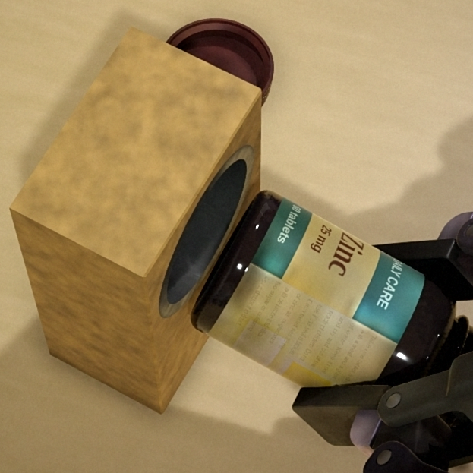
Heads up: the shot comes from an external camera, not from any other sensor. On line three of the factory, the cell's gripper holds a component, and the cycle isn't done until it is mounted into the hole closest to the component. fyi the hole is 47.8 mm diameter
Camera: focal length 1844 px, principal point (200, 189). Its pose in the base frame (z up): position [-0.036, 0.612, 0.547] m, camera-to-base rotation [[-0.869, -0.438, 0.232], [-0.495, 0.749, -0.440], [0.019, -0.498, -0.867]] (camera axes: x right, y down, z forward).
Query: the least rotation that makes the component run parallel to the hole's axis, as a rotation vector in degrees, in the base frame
[0, 14, -4]
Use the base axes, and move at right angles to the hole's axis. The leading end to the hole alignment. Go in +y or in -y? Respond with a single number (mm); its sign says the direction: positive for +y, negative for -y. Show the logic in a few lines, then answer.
Move down in the image ≈ -3.6 mm, along [0.00, 0.90, -0.43]
Move away from the camera ≈ -6.4 mm, along [0.00, -0.43, -0.90]
y: -3.6 × 0.9 + -6.4 × -0.43 = -0.5 mm
=> -0.5
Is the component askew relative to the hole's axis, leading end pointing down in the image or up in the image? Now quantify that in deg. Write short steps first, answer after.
Leading end at (223, 253)
50 mm back along its center line: (370, 335)
If it were straight, that would be at (373, 330)
The difference has a component of 5.7 px down in the image
At about 3.39 px/mm, that's 5.7 / 3.39 = 1.7 mm
Its back end leans asin(1.7 / 50) = 2° that way, so its leading end points up in the image
=> up, 2°
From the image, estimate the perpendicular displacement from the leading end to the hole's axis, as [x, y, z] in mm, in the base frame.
[0.0, -0.5, 7.3]
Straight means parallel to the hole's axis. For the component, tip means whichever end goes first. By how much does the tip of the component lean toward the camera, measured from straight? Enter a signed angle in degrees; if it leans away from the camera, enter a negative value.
14°
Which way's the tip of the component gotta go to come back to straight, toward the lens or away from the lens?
Away
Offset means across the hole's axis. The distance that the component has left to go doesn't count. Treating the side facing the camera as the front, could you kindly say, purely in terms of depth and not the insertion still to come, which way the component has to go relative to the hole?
Toward the front
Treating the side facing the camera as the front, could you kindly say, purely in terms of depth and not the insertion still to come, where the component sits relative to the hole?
Behind it
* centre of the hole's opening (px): (207, 231)
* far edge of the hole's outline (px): (222, 239)
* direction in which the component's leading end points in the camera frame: [-0.87, -0.48, -0.01]
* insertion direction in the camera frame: [-0.87, -0.44, 0.23]
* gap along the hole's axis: 6.0 mm
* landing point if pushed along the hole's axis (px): (206, 244)
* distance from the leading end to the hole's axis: 7.3 mm
